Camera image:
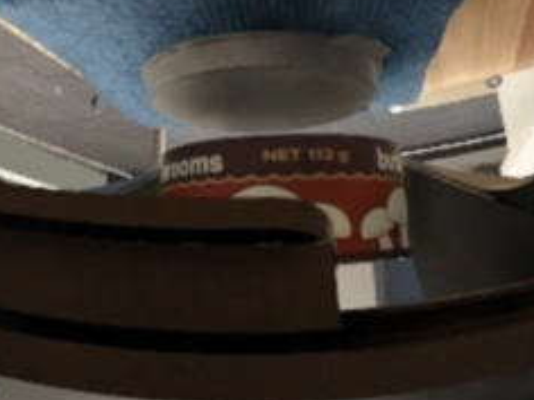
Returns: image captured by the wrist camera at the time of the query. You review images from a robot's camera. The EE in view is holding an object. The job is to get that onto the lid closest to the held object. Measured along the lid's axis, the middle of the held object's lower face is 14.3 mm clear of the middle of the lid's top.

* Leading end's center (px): [281, 161]
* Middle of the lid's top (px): [262, 106]
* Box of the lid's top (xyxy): [148, 67, 378, 133]
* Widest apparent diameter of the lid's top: 230 px
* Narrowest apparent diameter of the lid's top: 66 px
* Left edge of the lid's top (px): [148, 108]
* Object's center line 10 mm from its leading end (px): [282, 195]
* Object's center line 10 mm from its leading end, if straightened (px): [283, 195]
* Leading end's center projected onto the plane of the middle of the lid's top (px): [279, 113]
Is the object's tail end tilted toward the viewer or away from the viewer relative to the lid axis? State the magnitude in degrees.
0 degrees
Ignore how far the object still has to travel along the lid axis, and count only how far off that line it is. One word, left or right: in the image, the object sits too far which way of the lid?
right
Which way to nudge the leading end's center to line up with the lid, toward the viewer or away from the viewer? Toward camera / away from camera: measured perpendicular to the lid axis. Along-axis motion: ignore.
Toward
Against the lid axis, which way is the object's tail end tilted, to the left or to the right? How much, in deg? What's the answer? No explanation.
Left, 1 degree
